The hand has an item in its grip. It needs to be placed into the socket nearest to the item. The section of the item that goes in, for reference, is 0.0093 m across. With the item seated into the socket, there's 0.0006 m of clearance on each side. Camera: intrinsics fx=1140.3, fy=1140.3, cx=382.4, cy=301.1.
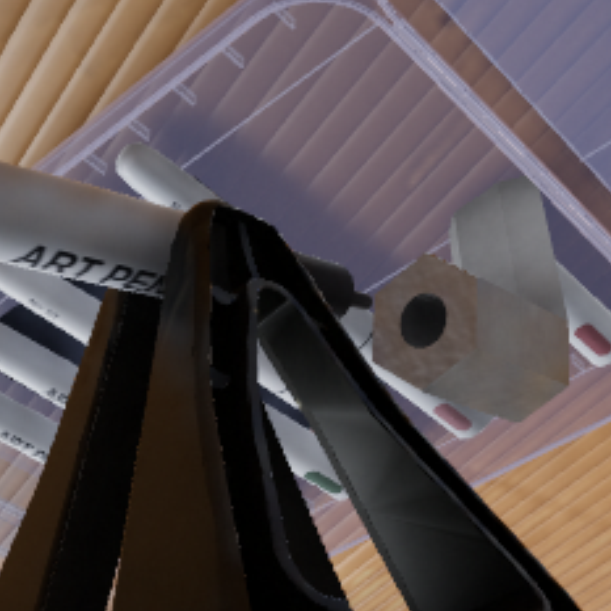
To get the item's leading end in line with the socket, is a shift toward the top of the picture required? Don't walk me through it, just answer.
yes
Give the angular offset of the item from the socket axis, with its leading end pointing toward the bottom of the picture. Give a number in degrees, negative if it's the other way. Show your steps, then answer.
Leading end at (369, 303)
50 mm back along its center line: (116, 243)
If it were straight, that would be at (127, 204)
The difference has a component of 39.8 px toward the bottom of the picture
At about 8.16 px/mm, that's 39.8 / 8.16 = 4.9 mm
Its back end leans asin(4.9 / 50) = 6° that way, so its leading end points toward the top of the picture
=> -6
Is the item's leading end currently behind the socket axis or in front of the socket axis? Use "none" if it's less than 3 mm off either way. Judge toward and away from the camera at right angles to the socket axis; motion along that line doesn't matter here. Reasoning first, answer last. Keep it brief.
Leading end at (369, 303), socket at (423, 320)
Gap along the axis ≈ 30.7 mm
Pushed straight in, it lands at (472, 344)
Its miss has a component of 54.7 px toward the viewer
Scale that way ≈ 4.5 px/mm
Offset = 54.7 / 4.5 = 12.2 mm
=> in front
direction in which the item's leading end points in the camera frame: [0.61, 0.15, 0.78]
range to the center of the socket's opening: 21.0 cm
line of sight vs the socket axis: 37°
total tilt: 6°
